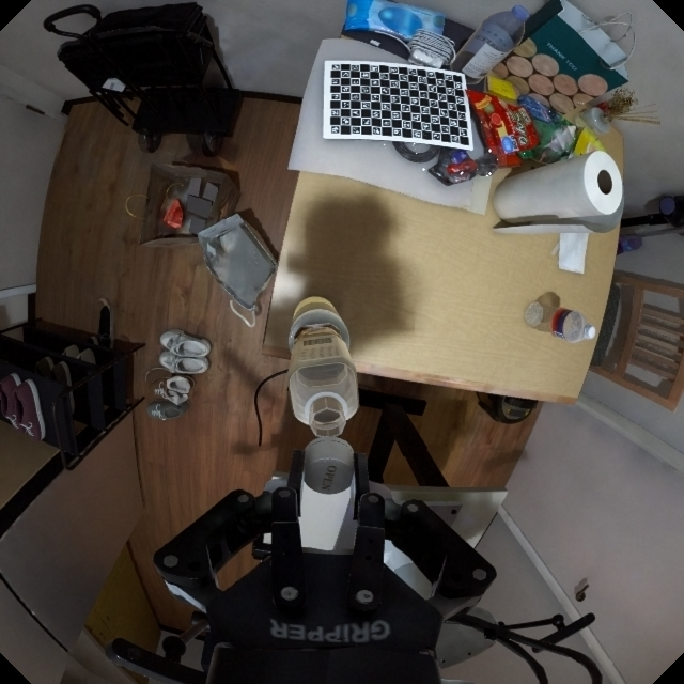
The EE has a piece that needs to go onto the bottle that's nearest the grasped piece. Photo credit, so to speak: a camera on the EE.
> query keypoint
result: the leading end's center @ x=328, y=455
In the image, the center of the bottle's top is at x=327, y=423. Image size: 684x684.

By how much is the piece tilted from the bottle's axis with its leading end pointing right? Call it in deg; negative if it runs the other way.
5
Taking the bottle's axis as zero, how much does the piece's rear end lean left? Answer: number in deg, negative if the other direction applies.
5
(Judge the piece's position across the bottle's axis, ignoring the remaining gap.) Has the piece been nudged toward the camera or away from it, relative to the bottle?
Away from it
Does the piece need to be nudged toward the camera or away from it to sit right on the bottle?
Toward it
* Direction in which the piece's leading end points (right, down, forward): [-0.02, -0.32, 0.95]
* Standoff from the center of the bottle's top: 0.030 m
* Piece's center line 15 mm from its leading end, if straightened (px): x=330, y=470
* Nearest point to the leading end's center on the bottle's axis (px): x=330, y=447
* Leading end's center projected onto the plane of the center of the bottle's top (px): x=326, y=431
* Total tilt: 6 degrees
